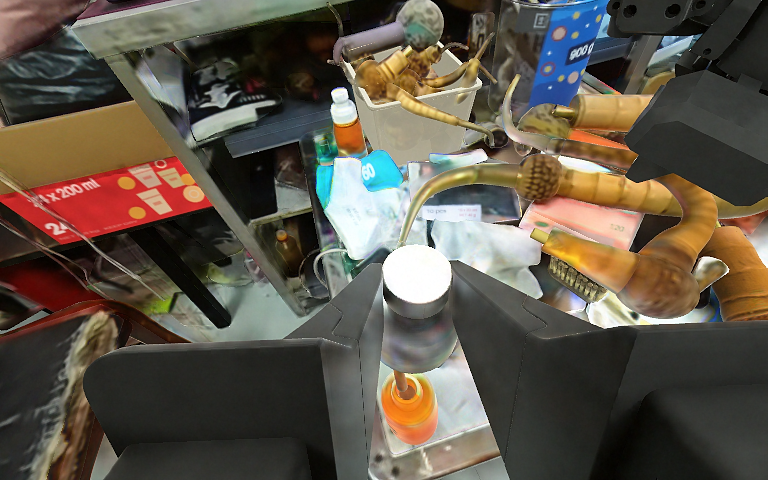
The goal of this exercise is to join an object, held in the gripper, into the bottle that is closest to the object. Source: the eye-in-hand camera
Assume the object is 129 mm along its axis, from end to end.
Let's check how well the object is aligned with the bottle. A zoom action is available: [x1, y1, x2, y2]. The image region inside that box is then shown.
[350, 350, 450, 450]
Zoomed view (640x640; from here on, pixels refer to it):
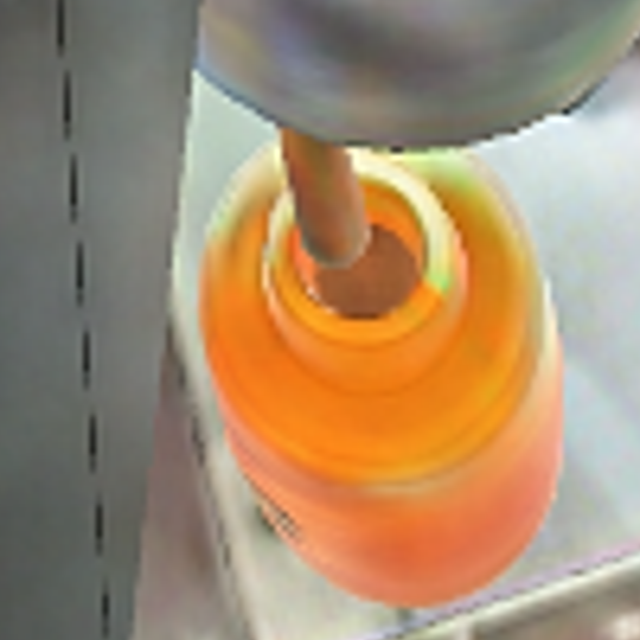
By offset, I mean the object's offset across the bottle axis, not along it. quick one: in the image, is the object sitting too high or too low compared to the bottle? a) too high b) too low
b
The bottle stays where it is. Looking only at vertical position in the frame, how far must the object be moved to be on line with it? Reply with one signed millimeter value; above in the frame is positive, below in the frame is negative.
+6.8 mm
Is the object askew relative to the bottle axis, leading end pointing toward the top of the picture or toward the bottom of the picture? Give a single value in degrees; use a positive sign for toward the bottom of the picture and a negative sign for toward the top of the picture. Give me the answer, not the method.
1
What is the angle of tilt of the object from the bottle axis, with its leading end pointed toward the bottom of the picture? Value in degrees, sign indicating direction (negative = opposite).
1
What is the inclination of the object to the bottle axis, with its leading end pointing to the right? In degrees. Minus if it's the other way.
-6
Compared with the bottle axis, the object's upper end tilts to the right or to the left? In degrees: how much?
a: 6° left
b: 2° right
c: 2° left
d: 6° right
d
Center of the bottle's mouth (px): [358, 244]
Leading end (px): [333, 233]
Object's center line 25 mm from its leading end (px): [340, 151]
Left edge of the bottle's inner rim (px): [291, 246]
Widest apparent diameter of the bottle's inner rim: 141 px
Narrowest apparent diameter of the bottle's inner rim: 131 px
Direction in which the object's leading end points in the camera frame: [0.02, 0.63, 0.77]
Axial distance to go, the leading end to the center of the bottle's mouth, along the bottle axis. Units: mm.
Hard to tell from nearly end-on: about 16 to 43 mm. A side view would settle it.
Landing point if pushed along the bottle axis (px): [354, 311]
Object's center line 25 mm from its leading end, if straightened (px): [312, 155]
